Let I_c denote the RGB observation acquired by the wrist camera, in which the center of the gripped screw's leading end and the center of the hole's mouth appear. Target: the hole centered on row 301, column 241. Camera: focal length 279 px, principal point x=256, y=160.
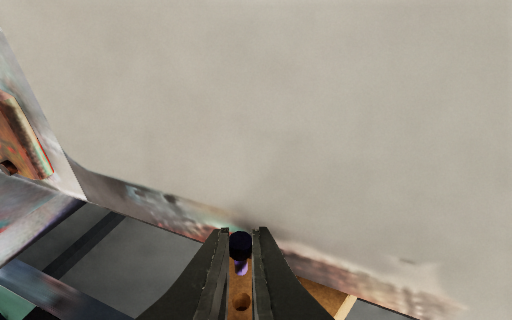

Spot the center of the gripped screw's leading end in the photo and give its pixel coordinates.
x=240, y=270
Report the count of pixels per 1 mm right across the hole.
2.8
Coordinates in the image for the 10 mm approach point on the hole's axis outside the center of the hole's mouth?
x=240, y=286
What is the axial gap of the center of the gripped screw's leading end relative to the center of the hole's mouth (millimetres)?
6.8 mm
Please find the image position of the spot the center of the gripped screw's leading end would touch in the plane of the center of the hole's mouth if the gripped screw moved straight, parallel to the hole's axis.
x=241, y=280
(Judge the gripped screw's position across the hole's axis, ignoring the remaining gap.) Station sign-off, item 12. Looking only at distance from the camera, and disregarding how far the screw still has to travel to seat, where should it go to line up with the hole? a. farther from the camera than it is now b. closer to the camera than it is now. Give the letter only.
b
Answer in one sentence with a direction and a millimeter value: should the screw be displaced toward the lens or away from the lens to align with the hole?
It should be displaced 8.2 mm toward the lens.
